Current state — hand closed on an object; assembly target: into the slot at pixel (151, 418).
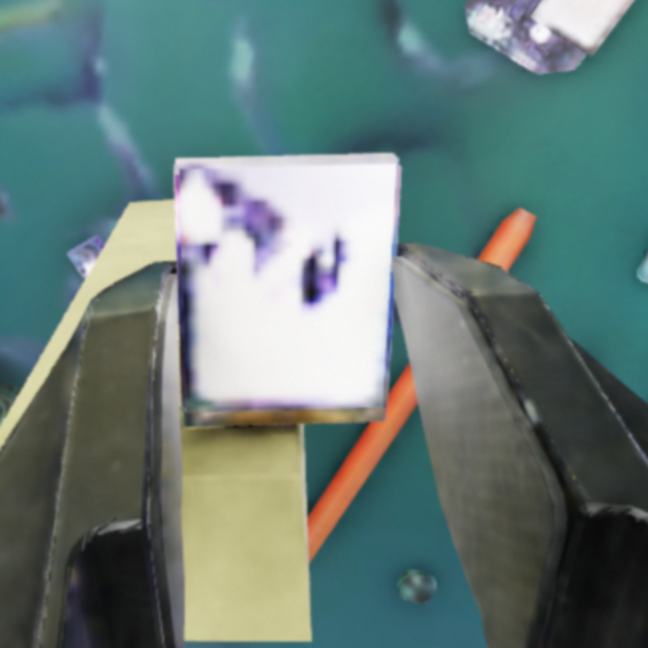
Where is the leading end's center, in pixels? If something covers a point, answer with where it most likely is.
[282, 417]
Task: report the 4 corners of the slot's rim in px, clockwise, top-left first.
[59, 410], [253, 404], [251, 427], [48, 432]
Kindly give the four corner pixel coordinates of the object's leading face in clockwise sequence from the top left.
[182, 411], [378, 406], [386, 423], [182, 429]
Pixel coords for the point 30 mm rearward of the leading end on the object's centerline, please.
[285, 206]
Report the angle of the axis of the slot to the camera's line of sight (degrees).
58.4 deg
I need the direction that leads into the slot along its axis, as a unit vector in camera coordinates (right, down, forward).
[0.10, 0.94, 0.33]
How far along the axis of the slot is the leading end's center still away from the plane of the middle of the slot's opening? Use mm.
2 mm
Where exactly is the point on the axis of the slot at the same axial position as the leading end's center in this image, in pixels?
[150, 408]
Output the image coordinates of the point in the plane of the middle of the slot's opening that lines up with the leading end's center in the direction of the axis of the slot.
[283, 427]
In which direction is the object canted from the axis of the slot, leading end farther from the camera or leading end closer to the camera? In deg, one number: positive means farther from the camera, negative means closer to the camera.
-0.8
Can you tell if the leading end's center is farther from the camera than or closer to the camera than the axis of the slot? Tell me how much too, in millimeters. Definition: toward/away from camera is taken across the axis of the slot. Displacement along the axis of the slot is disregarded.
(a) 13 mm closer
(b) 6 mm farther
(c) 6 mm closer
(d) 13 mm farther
c
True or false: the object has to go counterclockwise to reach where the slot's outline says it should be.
False.
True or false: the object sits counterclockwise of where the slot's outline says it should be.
True.
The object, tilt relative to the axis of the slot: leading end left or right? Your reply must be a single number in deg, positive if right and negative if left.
-4.3
